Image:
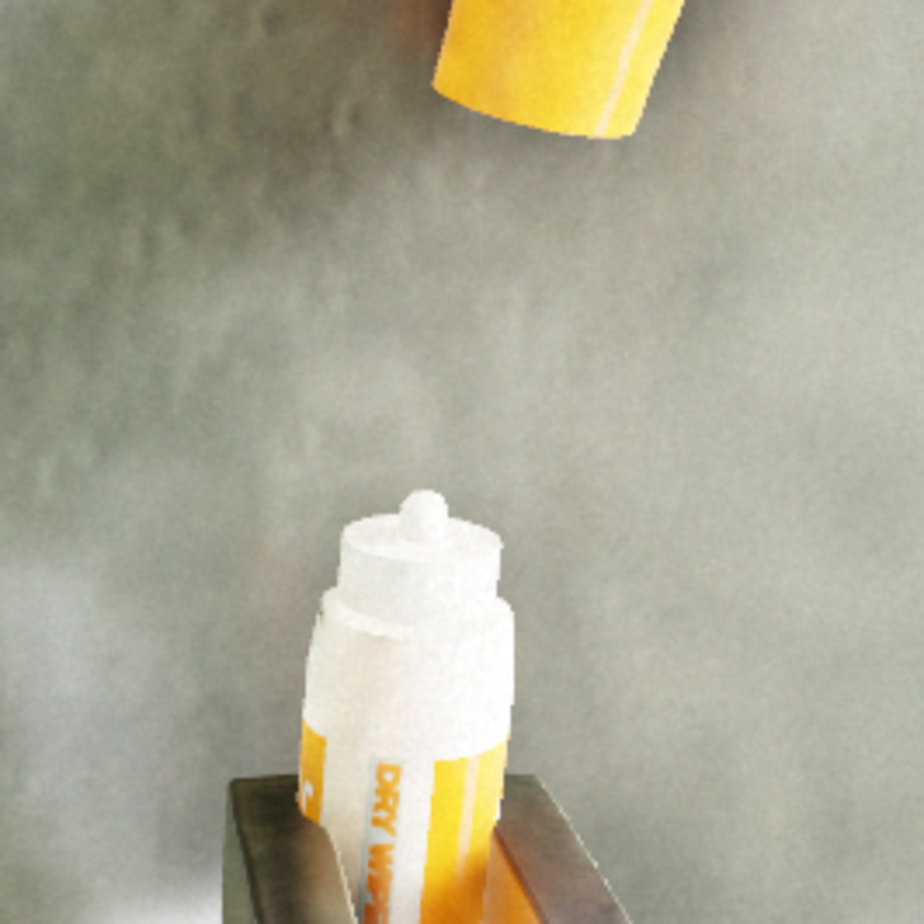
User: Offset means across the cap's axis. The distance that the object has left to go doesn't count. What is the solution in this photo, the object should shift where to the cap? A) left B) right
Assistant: A
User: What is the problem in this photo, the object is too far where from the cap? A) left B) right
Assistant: B
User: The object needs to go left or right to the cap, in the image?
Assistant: Left
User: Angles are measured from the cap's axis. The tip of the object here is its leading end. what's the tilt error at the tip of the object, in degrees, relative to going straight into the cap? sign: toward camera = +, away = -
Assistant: -5°
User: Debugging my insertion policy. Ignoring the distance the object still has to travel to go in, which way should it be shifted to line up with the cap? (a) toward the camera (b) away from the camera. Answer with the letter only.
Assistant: b
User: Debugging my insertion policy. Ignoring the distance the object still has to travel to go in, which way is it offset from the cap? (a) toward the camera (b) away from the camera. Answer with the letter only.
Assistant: a
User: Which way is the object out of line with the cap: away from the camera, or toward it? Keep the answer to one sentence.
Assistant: It is out of line toward the camera.
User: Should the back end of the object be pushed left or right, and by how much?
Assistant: Left, 11°
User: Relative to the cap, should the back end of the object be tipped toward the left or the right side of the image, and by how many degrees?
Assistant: Toward the left side, 11 degrees
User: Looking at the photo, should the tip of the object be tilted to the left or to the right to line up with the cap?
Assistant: To the right.
